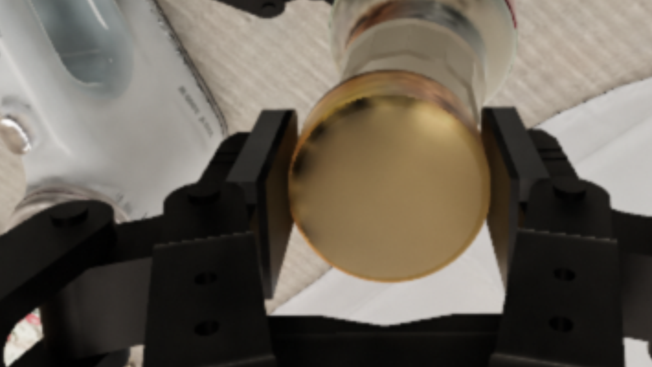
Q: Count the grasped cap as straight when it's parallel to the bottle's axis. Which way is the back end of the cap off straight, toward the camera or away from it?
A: Toward the camera, by 14.9°.
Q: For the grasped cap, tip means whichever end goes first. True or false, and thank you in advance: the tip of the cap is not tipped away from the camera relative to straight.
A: False
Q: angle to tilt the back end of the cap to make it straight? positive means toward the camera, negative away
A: -14.9°
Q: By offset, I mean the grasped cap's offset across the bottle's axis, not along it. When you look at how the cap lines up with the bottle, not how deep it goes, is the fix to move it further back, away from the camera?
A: No
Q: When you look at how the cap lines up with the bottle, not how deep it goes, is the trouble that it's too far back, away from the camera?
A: Yes
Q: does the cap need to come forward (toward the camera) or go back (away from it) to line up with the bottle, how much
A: forward, 2 mm
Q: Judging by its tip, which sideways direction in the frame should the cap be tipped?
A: Right
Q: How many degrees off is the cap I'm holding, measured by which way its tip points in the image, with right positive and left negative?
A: -4.1°
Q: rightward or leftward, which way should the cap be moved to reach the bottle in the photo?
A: rightward
